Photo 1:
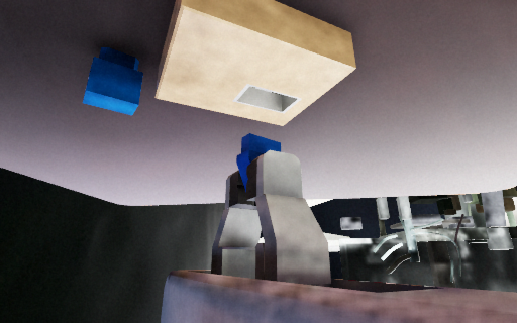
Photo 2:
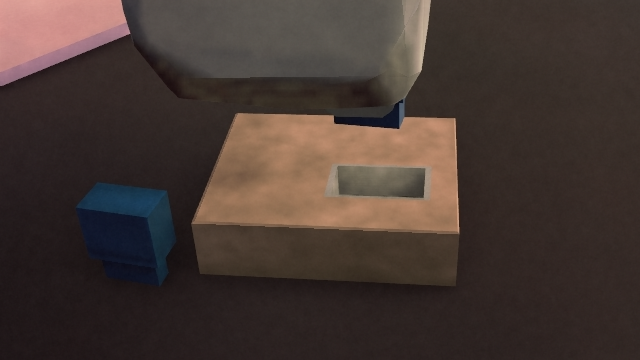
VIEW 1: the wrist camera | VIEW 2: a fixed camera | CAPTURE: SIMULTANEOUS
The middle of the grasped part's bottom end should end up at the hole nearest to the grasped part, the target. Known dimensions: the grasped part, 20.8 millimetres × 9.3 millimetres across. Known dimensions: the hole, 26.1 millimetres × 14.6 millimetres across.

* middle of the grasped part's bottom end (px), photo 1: [261, 140]
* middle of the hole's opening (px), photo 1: [267, 99]
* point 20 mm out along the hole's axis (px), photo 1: [268, 137]
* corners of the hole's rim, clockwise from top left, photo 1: [249, 85], [298, 98], [282, 112], [236, 101]
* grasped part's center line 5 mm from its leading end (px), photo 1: [261, 150]
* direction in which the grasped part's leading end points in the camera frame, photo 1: [0.01, -0.94, 0.34]
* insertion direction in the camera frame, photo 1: [-0.01, -0.94, 0.33]
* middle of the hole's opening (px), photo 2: [378, 181]
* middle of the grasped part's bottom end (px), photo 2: [369, 120]
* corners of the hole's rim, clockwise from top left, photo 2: [336, 165], [425, 168], [424, 198], [330, 194]
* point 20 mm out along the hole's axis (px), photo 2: [378, 120]
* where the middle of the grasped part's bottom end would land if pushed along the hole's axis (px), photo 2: [370, 184]
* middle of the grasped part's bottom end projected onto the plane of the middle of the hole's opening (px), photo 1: [261, 100]
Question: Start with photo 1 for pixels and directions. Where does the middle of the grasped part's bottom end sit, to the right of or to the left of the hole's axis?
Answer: left
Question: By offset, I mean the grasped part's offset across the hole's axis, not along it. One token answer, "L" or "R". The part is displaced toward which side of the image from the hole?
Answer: L
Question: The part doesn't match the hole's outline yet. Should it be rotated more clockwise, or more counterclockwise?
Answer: It should be rotated more counterclockwise.
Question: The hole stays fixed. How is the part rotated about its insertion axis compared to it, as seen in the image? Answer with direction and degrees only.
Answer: clockwise 9 degrees
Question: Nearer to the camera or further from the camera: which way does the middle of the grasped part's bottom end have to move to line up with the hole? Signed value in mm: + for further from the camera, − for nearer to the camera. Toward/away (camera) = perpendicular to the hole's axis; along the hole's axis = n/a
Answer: -0.5
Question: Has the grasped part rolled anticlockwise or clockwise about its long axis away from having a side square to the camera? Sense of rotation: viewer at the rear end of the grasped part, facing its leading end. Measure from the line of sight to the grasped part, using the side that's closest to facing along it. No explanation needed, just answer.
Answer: clockwise
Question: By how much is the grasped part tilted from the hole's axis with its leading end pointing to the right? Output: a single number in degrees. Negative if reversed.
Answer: 1
